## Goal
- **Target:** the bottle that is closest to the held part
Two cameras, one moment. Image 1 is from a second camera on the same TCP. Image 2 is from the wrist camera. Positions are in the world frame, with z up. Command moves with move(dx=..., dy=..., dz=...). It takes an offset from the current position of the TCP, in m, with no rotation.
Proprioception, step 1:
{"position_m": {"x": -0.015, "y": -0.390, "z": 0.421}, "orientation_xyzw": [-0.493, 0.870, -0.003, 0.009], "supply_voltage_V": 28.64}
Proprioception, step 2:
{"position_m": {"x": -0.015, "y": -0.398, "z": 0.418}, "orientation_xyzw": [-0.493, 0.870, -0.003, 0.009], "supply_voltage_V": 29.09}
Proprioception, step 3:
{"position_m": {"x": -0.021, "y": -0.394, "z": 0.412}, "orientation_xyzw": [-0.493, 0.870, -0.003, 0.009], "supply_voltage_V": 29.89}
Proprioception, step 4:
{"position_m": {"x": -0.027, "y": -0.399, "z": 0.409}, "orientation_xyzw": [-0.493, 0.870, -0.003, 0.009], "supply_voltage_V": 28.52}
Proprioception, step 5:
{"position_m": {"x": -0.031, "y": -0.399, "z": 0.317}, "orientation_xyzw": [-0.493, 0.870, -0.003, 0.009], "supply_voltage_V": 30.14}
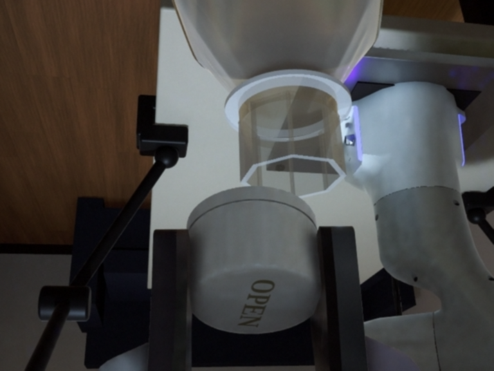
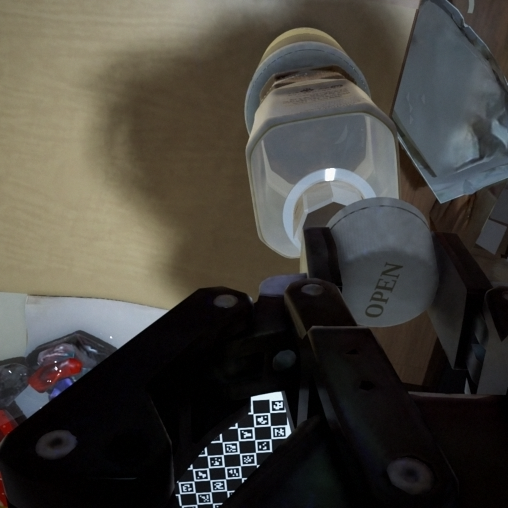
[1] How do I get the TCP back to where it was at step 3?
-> move(dx=0.010, dy=0.005, dz=0.095)
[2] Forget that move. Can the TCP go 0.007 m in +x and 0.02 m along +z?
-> move(dx=0.007, dy=0.000, dz=0.020)
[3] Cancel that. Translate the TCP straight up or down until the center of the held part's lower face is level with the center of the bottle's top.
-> move(dx=0.000, dy=0.000, dz=-0.011)
